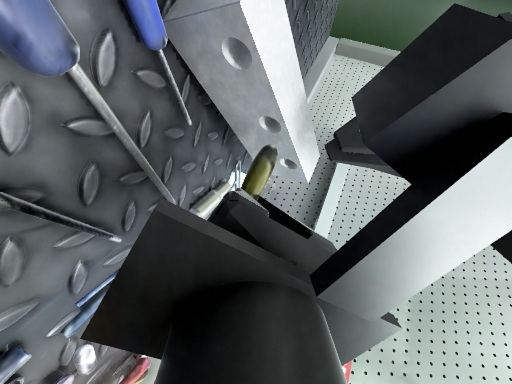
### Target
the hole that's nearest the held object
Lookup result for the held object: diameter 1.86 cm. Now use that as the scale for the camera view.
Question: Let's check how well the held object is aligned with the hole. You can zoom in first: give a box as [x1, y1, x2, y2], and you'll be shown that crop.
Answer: [210, 110, 340, 240]
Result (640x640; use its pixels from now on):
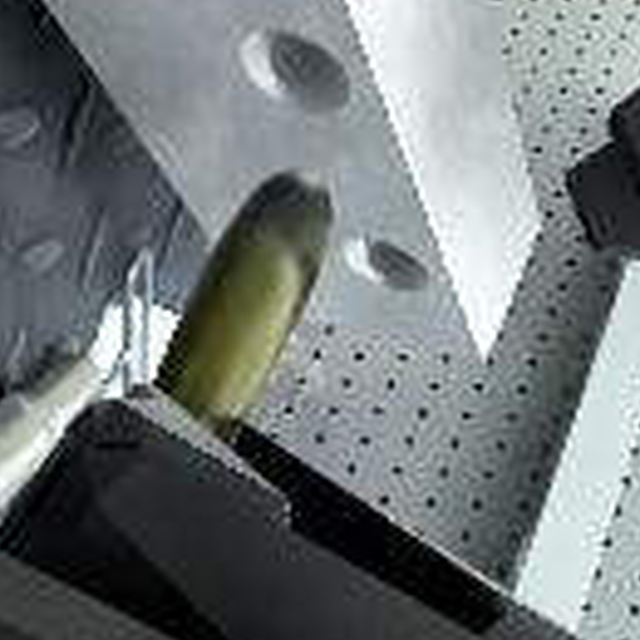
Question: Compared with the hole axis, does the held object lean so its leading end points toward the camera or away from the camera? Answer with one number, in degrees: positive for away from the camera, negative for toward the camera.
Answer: +2
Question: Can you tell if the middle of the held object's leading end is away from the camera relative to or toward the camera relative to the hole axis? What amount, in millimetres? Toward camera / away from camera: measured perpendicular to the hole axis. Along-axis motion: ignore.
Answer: Away, 14.8 mm
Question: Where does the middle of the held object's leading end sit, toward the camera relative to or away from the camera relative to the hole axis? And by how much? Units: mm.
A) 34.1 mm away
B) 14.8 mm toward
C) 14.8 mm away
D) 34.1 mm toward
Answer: C
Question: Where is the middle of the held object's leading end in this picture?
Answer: (303, 186)
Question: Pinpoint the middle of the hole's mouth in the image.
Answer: (294, 73)
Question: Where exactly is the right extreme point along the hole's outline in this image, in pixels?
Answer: (348, 100)
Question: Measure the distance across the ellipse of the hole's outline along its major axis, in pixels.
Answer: 121 px
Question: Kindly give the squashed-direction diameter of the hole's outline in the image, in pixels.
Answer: 68 px
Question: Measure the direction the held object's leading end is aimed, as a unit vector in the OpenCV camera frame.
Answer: [0.41, -0.87, 0.29]
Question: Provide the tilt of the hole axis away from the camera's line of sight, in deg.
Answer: 58°
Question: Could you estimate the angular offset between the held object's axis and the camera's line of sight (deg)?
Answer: 61°
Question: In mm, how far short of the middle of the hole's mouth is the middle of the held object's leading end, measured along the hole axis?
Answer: 9.7 mm
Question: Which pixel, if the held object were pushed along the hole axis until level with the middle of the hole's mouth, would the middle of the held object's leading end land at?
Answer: (325, 141)
